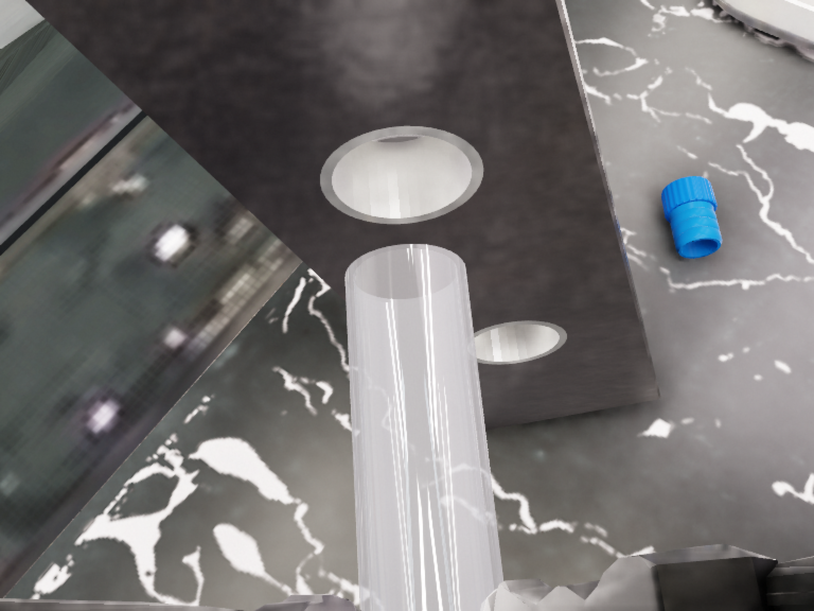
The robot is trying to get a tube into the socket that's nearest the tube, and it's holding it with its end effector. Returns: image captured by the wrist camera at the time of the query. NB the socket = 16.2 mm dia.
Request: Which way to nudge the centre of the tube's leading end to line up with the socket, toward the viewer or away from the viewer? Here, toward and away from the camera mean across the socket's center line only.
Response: Away
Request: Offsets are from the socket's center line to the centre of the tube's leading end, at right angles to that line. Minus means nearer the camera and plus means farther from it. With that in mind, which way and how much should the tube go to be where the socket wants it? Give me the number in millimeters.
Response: +5 mm
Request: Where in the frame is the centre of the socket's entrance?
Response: x=402, y=179
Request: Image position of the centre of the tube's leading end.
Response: x=405, y=275
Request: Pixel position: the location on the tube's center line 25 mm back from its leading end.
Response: x=426, y=528
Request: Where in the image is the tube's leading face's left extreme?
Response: x=345, y=280
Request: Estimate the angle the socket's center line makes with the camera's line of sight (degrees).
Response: 54°
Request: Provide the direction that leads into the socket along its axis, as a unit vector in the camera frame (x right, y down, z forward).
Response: [-0.07, -0.89, 0.44]
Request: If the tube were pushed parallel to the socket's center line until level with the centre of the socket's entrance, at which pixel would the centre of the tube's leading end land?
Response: x=395, y=152
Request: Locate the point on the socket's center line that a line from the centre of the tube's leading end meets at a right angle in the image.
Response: x=412, y=298
